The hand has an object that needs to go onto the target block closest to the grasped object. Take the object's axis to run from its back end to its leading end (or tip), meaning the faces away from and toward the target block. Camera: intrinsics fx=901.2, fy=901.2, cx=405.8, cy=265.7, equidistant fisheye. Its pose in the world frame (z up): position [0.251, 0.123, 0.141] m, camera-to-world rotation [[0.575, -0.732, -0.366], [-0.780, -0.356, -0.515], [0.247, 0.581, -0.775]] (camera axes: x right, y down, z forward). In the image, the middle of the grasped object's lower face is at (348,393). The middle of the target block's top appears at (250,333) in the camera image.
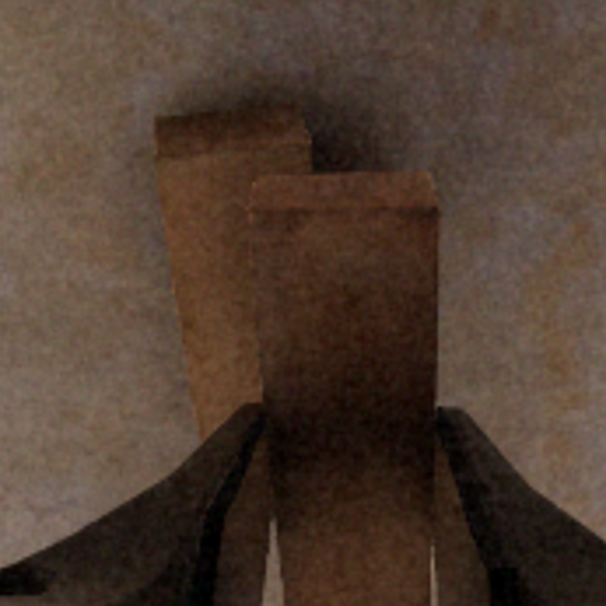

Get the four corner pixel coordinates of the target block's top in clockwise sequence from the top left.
(151,157), (314,139), (326,461), (204,479)
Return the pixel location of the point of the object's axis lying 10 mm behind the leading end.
(350,428)
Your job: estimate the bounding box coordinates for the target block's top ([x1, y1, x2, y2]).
[151, 139, 326, 479]
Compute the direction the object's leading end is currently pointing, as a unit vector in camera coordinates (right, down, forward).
[-0.08, -0.42, 0.90]
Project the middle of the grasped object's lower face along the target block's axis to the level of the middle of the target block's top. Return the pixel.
(324,308)
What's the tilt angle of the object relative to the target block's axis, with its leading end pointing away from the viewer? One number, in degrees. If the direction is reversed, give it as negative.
13
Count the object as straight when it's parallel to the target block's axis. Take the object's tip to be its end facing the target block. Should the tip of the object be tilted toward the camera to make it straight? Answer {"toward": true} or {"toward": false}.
{"toward": true}
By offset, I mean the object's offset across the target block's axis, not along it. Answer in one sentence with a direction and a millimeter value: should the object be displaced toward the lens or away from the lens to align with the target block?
It should be displaced 2 mm away from the lens.
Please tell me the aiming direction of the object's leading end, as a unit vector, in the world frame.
[-0.07, -0.25, -0.97]
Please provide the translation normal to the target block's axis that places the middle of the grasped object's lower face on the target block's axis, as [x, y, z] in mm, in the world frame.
[-10.7, 9.4, 0.0]
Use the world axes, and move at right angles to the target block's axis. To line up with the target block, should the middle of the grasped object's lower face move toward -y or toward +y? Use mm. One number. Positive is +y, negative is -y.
9
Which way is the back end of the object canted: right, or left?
It's canted left.
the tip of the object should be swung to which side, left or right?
left
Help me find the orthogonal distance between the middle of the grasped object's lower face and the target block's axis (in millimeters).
14 mm
